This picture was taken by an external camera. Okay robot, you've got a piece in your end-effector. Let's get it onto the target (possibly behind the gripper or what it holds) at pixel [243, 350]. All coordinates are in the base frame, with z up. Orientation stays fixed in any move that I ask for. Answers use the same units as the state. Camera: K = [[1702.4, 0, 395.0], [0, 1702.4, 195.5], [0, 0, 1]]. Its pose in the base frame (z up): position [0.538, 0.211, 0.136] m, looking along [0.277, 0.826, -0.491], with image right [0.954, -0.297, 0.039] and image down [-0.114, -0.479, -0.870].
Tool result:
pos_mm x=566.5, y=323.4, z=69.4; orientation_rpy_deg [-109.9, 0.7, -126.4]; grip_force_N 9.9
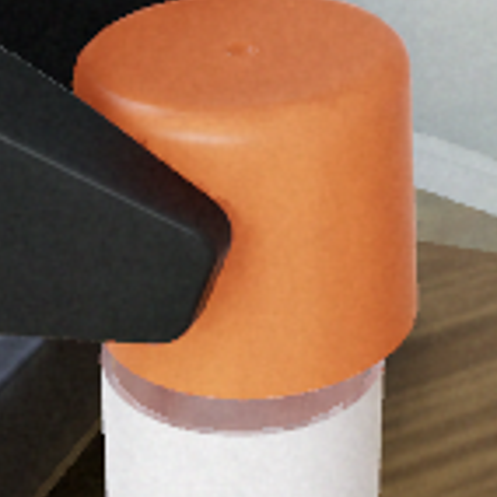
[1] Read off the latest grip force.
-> 9.9 N
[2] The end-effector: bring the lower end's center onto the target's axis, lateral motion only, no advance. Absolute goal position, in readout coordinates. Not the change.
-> x=564.7, y=321.7, z=69.4
